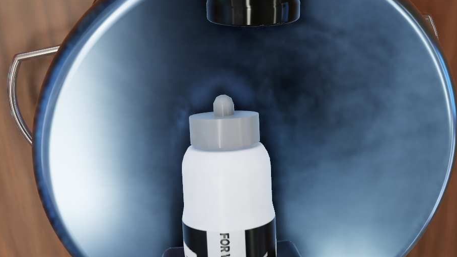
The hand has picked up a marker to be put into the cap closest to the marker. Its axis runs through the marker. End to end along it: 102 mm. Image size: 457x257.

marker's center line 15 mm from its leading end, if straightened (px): (225, 167)
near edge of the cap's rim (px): (254, 26)
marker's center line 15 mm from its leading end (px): (226, 174)
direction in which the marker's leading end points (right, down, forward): [-0.05, -0.99, -0.11]

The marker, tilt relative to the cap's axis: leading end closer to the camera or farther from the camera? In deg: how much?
14.6° farther

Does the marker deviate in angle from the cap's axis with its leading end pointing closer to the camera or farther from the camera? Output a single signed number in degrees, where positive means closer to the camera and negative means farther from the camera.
-14.6

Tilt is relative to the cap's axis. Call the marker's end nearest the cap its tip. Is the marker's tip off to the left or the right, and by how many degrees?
The left, 1.6°

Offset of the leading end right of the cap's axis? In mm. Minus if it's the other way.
-5.5
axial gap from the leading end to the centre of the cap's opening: 14.4 mm
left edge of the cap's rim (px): (211, 18)
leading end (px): (223, 94)
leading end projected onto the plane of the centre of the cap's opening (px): (220, 16)
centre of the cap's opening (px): (253, 17)
